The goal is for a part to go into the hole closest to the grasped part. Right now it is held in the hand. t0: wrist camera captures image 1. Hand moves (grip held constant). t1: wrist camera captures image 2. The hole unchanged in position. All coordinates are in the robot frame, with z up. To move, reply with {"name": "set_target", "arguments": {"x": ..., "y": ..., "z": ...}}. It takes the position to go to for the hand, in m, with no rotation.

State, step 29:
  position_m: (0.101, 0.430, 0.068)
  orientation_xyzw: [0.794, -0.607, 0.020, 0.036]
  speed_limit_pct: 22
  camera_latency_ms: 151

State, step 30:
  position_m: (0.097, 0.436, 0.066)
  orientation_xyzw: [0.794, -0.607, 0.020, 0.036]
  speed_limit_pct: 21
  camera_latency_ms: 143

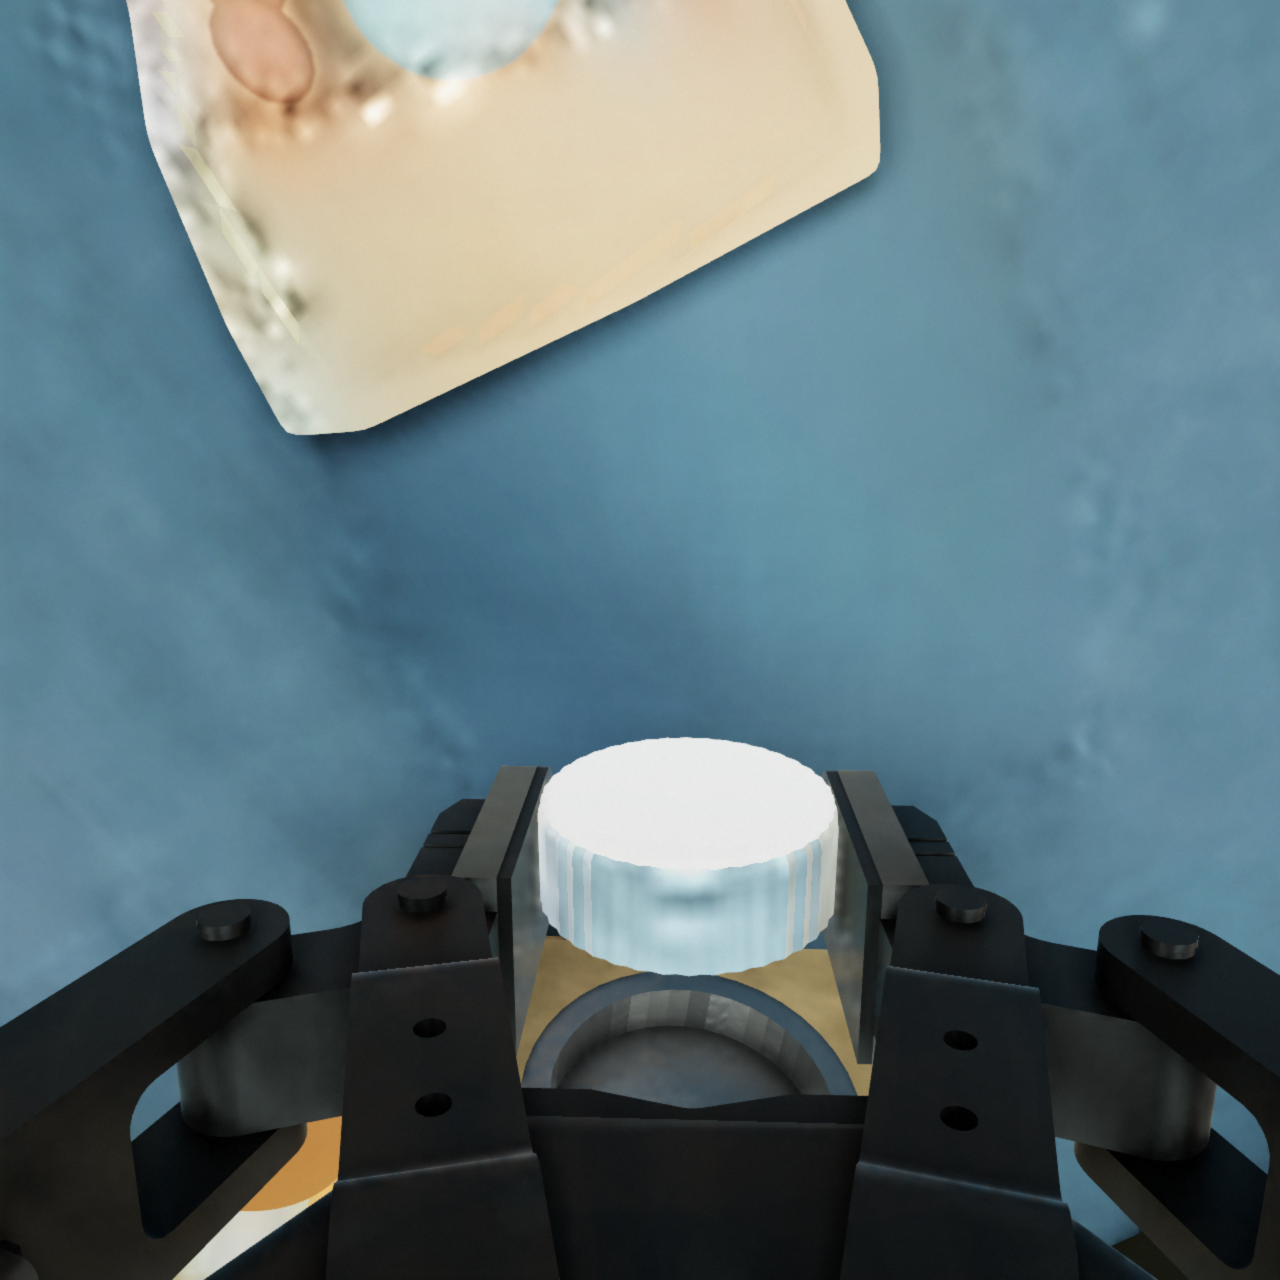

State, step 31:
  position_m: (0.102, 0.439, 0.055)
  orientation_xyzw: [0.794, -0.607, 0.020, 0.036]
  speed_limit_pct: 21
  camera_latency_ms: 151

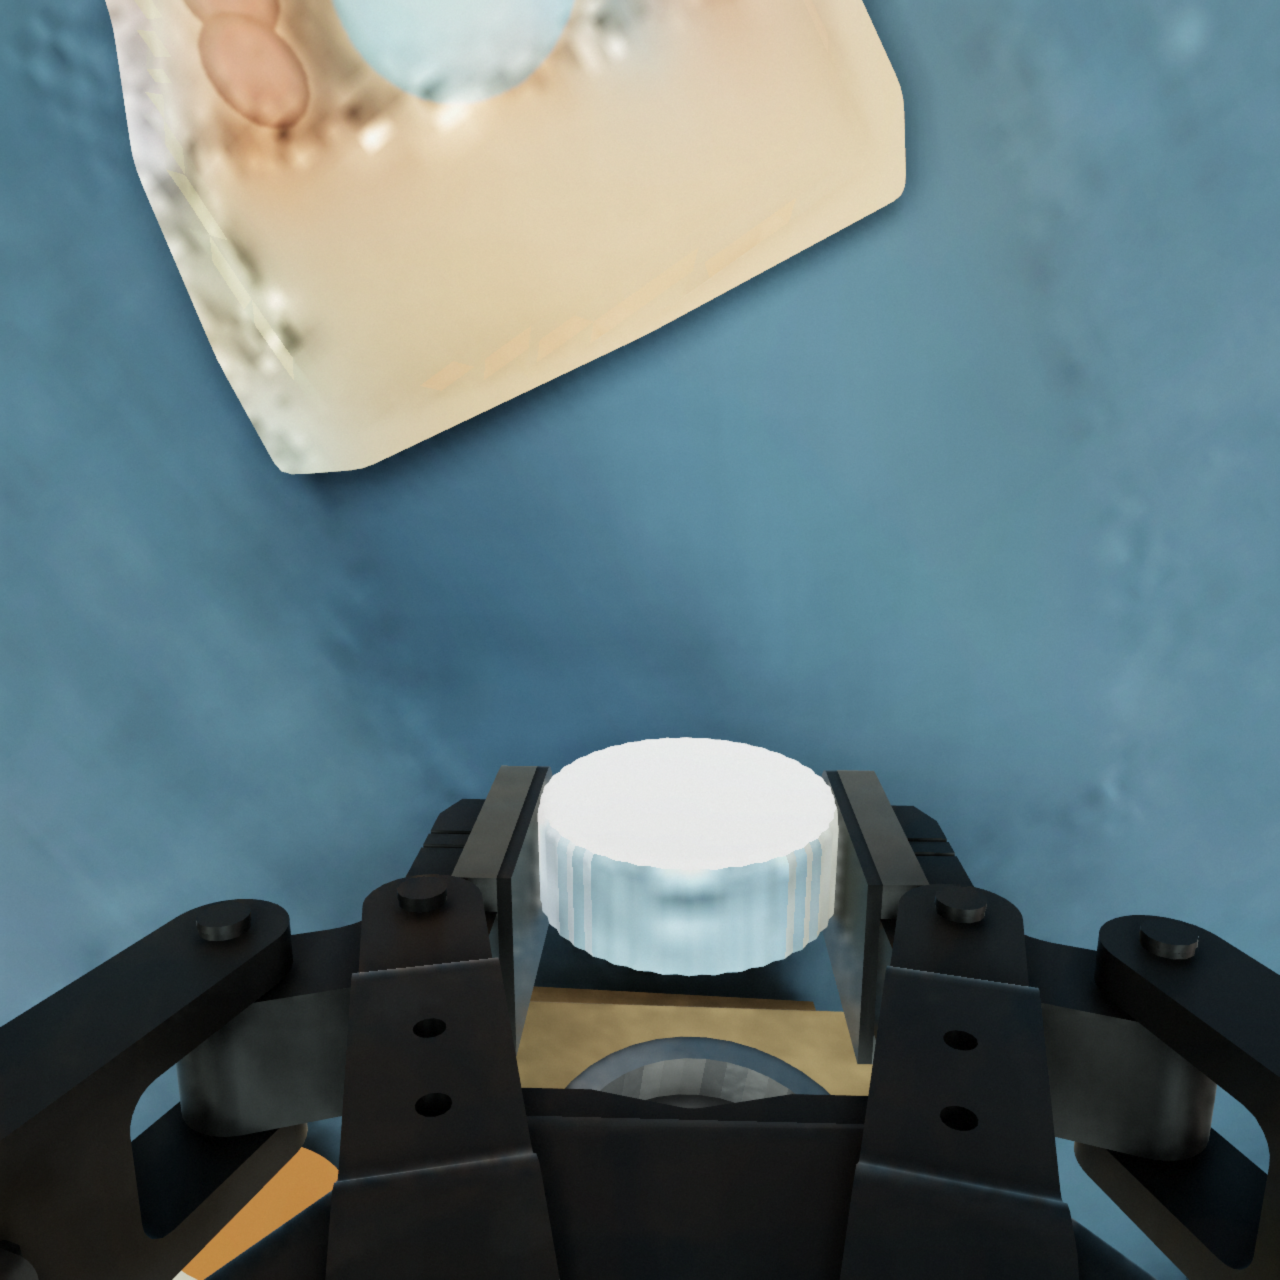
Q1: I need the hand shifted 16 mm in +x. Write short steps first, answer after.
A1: Now at (0.102, 0.439, 0.055)
Move by (0.016, 0.000, 0.000)
x: 0.102 + 0.016 = 0.118
y: 0.439 + 0.000 = 0.439
z: 0.055 + 0.000 = 0.055
Answer: {"name": "set_target", "arguments": {"x": 0.118, "y": 0.439, "z": 0.055}}
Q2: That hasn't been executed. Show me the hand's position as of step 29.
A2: (0.101, 0.430, 0.068)
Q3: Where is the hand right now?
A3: (0.102, 0.439, 0.055)
